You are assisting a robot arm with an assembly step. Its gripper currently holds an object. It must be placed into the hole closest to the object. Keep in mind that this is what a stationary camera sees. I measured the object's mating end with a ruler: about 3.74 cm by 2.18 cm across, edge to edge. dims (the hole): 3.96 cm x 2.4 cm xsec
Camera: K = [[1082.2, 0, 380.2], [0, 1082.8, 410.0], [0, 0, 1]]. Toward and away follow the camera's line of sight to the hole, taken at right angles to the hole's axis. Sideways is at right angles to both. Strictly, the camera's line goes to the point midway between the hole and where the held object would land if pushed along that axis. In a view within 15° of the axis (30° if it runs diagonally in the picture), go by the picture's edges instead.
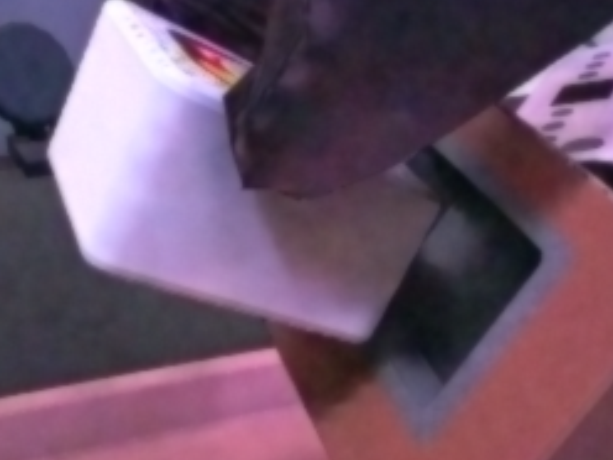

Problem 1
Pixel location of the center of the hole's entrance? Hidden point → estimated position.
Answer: [424, 263]

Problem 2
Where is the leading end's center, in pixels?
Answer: [361, 222]

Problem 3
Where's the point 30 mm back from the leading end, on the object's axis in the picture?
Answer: [157, 141]

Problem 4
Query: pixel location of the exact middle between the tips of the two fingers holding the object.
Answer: [192, 148]

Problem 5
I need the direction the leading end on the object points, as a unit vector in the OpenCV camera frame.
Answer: [0.82, 0.24, 0.53]

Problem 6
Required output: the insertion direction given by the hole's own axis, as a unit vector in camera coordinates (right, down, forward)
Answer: [0.75, 0.36, 0.56]

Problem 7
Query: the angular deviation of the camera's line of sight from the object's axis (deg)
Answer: 62°

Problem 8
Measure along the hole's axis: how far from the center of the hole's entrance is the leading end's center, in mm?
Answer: 6 mm

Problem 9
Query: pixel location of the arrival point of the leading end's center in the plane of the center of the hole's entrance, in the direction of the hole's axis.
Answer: [393, 241]

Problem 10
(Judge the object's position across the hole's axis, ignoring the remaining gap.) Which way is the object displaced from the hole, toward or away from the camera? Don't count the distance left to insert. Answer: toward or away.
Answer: away

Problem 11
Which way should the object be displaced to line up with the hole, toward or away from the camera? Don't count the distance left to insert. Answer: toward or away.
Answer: toward

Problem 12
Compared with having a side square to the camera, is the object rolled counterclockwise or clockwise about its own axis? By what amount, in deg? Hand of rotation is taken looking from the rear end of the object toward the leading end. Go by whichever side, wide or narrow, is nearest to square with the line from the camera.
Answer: clockwise, 13°

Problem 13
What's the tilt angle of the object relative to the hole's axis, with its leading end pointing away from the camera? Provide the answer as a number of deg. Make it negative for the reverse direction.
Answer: -1

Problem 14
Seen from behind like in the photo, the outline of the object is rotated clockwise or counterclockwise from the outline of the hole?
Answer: counterclockwise

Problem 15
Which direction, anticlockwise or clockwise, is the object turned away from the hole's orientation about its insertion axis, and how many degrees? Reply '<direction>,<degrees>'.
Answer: anticlockwise,2

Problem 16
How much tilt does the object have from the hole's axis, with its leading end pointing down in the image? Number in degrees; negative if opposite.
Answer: -8

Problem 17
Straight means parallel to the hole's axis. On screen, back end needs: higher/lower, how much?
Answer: Higher, 8°

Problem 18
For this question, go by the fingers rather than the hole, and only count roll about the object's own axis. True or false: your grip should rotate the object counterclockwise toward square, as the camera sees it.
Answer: True

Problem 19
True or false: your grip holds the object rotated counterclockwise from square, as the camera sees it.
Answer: False
